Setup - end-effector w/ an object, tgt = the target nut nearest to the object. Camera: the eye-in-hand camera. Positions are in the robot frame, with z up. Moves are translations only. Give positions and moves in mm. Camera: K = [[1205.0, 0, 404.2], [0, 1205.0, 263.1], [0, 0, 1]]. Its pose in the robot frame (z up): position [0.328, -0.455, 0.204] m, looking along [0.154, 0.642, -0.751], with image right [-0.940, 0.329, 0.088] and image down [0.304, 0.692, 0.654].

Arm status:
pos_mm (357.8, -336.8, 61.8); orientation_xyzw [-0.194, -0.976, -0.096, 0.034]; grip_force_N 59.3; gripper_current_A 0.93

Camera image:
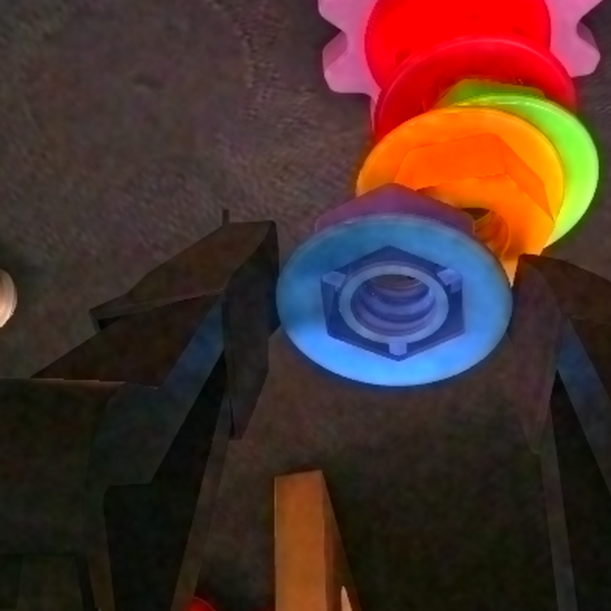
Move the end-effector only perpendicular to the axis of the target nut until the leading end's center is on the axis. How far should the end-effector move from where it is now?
(-10.8, 4.0, 0.0)
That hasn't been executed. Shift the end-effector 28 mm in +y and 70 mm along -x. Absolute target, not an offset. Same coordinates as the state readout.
(287.8, -308.8, 61.8)
